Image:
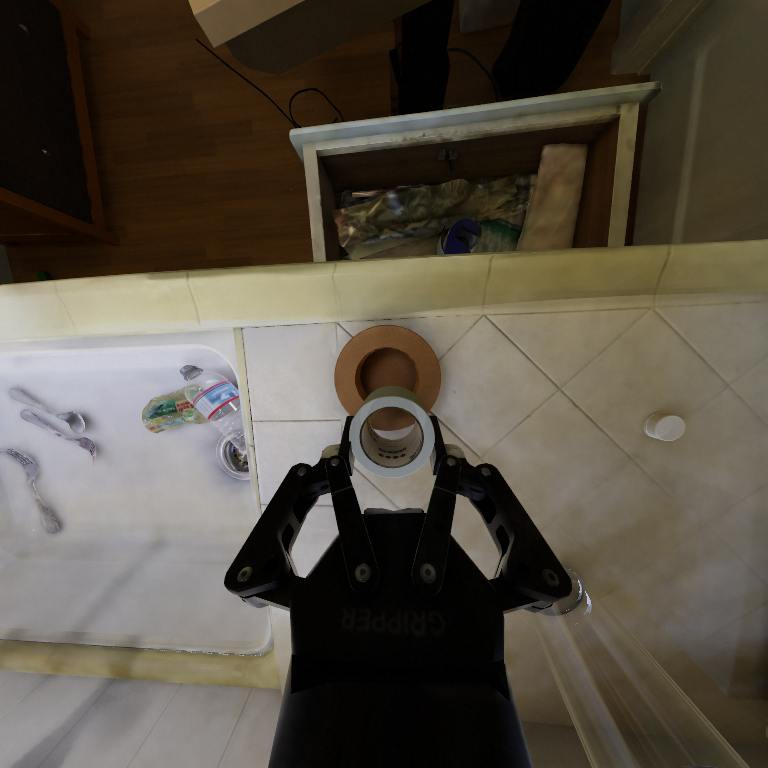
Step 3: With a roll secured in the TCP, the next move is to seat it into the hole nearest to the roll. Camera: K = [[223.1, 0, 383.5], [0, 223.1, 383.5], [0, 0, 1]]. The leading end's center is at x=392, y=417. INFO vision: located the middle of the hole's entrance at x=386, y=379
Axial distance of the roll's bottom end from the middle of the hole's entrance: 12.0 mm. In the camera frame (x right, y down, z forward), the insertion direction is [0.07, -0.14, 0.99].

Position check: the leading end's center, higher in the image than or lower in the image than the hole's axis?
Lower

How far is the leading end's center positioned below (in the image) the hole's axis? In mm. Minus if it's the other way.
31.9

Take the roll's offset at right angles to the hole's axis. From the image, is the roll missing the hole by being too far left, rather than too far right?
No

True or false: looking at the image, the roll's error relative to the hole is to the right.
True
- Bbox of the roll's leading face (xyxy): [360, 385, 425, 448]
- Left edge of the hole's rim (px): x=354, y=379
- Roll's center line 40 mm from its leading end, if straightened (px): x=390, y=434
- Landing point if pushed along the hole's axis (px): x=392, y=414
